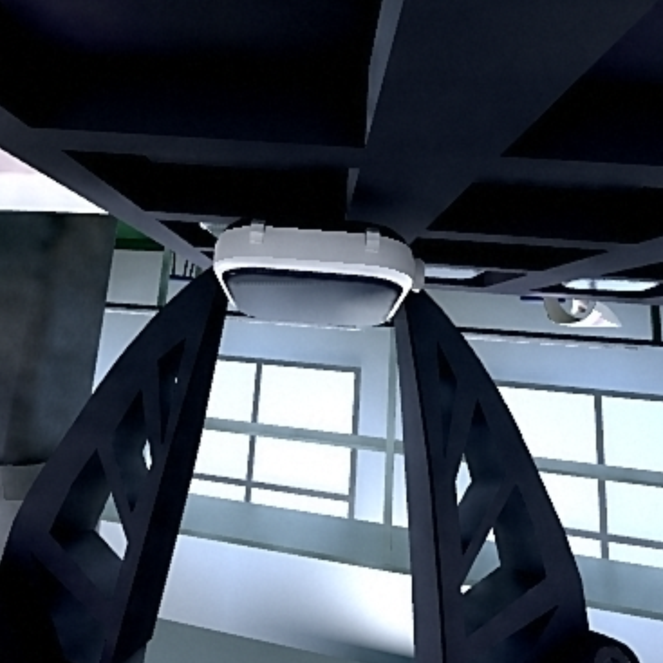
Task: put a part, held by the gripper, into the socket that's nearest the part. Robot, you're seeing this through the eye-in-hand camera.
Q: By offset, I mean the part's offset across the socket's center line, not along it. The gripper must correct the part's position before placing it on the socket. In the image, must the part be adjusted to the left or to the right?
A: To the left
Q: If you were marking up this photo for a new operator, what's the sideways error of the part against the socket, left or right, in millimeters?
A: Right, 19.2 mm
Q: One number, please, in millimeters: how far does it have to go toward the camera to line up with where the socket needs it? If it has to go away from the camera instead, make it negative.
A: -3.8 mm
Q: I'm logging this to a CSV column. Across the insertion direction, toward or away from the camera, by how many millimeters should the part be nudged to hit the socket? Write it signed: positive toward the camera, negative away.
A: -3.8
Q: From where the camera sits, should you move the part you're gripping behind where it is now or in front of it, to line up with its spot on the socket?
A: Behind
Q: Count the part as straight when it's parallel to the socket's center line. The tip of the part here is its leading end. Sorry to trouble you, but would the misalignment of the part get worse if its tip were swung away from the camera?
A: Yes
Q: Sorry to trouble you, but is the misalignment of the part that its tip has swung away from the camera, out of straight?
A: Yes
